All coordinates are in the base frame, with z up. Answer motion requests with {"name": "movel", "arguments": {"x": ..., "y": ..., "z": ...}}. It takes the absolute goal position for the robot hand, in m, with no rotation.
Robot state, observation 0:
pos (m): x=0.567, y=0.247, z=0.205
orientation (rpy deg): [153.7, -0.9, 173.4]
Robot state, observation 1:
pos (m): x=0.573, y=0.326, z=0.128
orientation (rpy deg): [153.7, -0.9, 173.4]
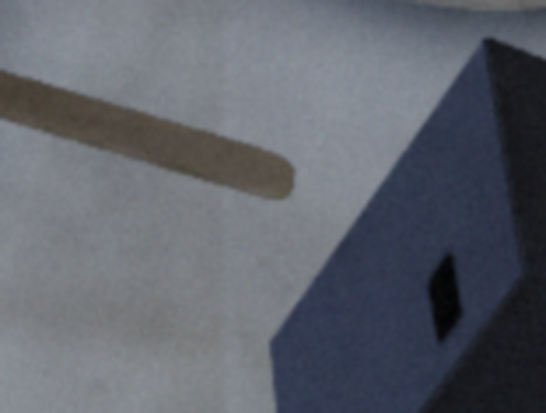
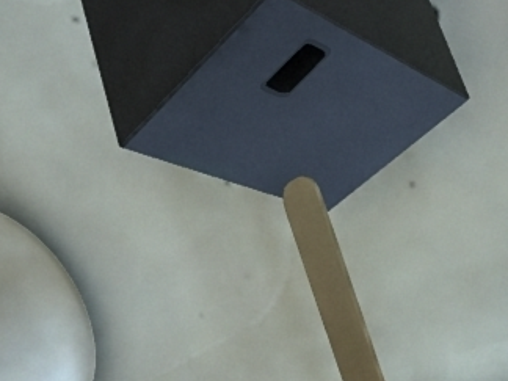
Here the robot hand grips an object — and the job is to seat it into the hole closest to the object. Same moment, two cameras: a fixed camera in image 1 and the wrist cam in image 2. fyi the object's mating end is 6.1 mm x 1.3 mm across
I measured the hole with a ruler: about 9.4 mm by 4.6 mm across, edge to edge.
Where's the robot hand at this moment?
x=0.573, y=0.326, z=0.128
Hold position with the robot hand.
{"name": "movel", "arguments": {"x": 0.573, "y": 0.326, "z": 0.128}}
